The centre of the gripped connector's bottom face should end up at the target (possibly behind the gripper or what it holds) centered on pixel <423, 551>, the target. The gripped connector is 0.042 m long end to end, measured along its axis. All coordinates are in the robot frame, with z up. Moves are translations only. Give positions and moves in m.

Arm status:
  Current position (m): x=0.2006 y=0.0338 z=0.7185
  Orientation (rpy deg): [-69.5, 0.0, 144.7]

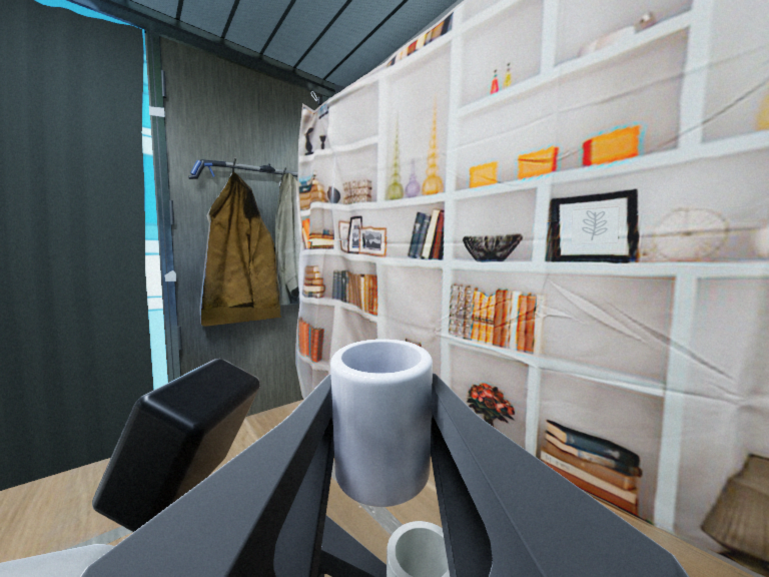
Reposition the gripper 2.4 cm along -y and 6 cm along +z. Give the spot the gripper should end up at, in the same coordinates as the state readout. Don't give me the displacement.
x=0.2006 y=0.0098 z=0.7785

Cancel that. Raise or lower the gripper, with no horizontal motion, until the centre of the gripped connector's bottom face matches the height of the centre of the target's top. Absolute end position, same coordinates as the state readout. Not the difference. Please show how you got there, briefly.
Now at x=0.2006 y=0.0338 z=0.7185
Move by x=0.0000 y=0.0000 z=-0.0299
x: 0.2006 + 0.0000 = 0.2006
y: 0.0338 + 0.0000 = 0.0338
z: 0.7185 - 0.0299 = 0.6886
Answer: x=0.2006 y=0.0338 z=0.6886
